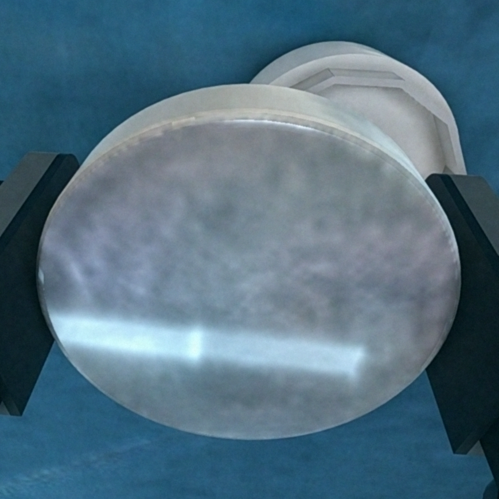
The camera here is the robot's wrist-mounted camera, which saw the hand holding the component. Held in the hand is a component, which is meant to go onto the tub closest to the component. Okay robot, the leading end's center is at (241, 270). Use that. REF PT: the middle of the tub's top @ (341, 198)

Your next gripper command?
Tilt the component's back end 3.4° nearer to the camera, pivoting on its leading end. Shift the component 21 mm to the right and 8 mm further from the camera. Then push it straight on.

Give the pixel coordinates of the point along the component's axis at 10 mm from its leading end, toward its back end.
(239, 311)

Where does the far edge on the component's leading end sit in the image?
(276, 385)

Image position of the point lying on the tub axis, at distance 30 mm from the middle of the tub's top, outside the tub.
(371, 270)

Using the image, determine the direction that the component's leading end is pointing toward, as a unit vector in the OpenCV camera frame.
[0.08, -0.61, 0.79]

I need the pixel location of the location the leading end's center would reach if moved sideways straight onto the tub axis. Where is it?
(378, 285)

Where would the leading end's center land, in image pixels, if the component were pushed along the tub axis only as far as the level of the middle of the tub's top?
(243, 188)

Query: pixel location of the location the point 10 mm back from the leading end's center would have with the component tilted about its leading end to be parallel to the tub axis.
(240, 307)

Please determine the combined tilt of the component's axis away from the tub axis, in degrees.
3.7
